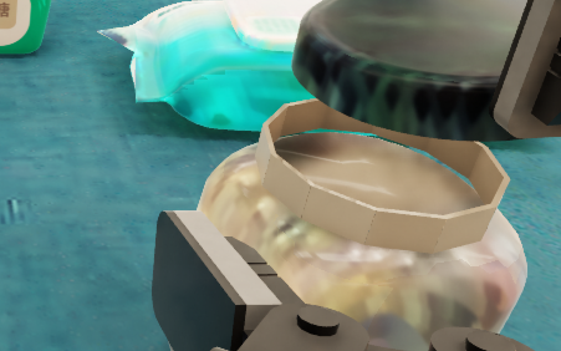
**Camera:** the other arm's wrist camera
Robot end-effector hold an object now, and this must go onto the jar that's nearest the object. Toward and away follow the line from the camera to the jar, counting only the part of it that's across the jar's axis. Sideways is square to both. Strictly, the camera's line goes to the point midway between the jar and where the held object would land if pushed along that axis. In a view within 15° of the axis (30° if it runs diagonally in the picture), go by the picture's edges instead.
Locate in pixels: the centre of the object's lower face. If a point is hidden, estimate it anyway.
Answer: [430, 73]
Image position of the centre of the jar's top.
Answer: [379, 150]
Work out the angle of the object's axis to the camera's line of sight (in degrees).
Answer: 63.6
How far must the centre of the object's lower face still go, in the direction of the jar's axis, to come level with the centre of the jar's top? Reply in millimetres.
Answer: 24 mm
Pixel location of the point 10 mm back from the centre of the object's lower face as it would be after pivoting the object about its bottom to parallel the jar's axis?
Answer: [443, 39]
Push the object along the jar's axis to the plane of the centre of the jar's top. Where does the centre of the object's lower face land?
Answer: [403, 148]
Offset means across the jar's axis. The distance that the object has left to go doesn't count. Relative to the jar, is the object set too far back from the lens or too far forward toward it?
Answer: Too far back from the lens, 4 mm.
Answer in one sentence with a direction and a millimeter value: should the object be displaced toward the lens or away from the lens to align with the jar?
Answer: It should be displaced 4 mm toward the lens.
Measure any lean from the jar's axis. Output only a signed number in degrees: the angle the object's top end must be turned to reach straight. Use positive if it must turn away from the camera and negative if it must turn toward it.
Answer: 3.0
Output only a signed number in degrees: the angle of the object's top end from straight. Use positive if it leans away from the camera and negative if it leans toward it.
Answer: -3.0
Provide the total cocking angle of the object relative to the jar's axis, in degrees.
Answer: 4.9
